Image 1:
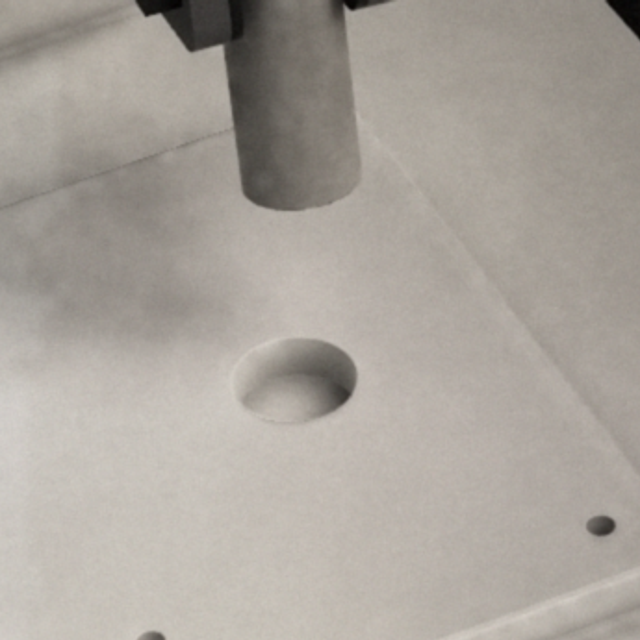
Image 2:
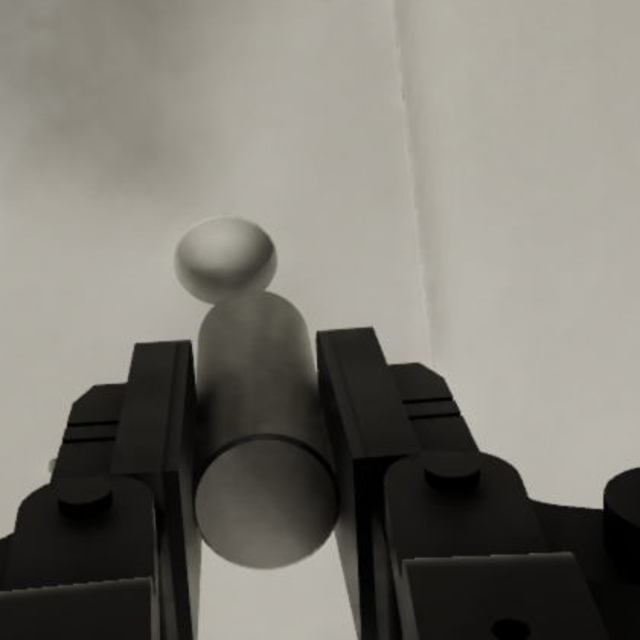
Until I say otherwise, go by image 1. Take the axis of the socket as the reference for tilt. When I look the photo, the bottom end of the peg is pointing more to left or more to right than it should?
right

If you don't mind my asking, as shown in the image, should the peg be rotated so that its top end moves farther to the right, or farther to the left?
Its top end should move 2.8° farther to the right.

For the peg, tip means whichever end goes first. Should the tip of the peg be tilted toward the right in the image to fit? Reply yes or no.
no

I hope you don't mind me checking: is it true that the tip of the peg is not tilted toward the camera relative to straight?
No

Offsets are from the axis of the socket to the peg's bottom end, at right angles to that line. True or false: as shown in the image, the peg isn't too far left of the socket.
True

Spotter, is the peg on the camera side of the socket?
No

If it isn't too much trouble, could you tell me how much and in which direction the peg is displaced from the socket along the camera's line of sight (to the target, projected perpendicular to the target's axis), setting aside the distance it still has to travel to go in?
5.1 mm away from the camera

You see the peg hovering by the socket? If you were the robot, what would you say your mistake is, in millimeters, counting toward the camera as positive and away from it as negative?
-5.1 mm
